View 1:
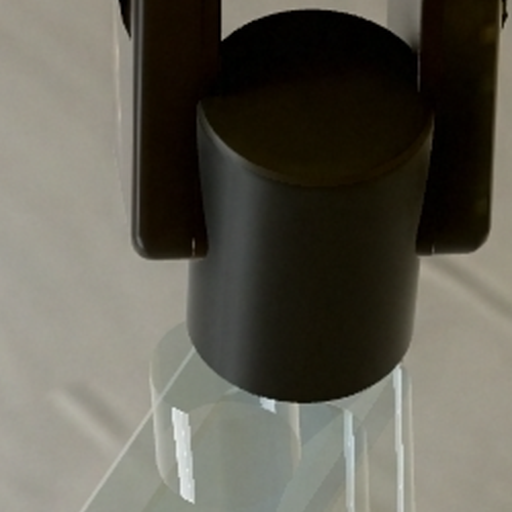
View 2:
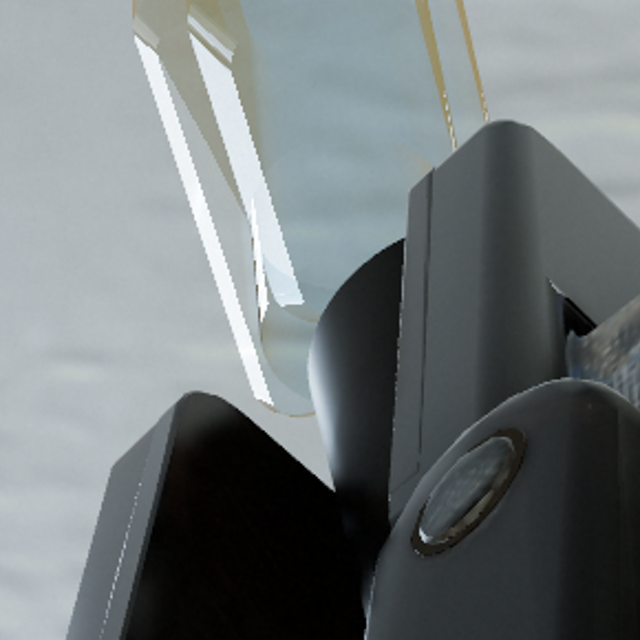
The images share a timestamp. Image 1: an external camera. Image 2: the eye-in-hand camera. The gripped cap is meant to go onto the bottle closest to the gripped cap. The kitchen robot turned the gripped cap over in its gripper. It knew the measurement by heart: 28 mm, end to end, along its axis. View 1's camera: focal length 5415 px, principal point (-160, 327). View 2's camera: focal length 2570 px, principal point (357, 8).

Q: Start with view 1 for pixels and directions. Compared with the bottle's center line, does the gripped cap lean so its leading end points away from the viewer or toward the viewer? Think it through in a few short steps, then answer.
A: If it were straight, the gripped cap would be seen about 43° from end-on
It's seen about 41° from end-on
Its back end leans 43 - 41 = 2° toward the viewer, so its leading end points away from the viewer
Answer: Away
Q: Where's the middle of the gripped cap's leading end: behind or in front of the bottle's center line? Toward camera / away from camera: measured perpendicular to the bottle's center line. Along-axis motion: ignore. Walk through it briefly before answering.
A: View 1: leading end at (299, 315), bottle at (222, 365)
View 2: leading end at (474, 351), bottle at (364, 330)
Let g be the gap along the axis, d the offset away from view 1's camera, and s the offset to the right in view 1
s ≈ 6.7 mm
In view 1 it looks 3.7 mm out along the axis: 0.68 g + 0.74 d - 0.01 s = 3.7
In view 2 it looks 2.0 mm out along the axis: 0.65 g - 0.61 d - 0.45 s = 2.0
Solving: g = 6.7 mm, d = -1.1 mm
Answer: In front
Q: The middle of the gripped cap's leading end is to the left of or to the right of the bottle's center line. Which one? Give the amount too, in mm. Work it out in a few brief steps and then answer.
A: Leading end at (299, 315), bottle at (222, 365)
Gap along the axis ≈ 6.7 mm
Pushed straight on, it lands at (302, 369)
Its miss has a component of 79.5 px to the right
Scale that way ≈ 11.81 px/mm
Offset = 79.5 / 11.81 = 6.7 mm
Answer: Right, 6.7 mm
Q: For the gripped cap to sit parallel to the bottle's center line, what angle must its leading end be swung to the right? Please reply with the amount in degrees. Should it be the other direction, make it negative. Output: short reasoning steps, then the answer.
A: Leading end at (299, 315)
20 mm back along its center line: (311, 154)
If it were straight, that would be at (291, 147)
The difference has a component of 19.8 px to the right
At about 12.37 px/mm, that's 19.8 / 12.37 = 1.6 mm
Its back end leans asin(1.6 / 20) = 5° that way, so its leading end points to the left
Answer: 5
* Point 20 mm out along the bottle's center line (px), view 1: (211, 201)
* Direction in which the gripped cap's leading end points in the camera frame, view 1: [0.02, 0.65, 0.76]
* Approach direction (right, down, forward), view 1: [0.10, 0.68, 0.73]
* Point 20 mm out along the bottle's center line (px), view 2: (397, 575)
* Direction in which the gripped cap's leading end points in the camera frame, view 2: [-0.17, -0.52, 0.84]
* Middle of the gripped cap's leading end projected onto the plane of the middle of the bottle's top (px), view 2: (460, 276)
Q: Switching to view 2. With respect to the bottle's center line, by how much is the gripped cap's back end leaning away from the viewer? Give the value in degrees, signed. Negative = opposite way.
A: -1
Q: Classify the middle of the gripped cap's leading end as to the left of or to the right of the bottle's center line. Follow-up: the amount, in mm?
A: Right, 6.2 mm
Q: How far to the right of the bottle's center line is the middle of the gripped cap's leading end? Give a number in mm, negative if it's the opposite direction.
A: 6.2
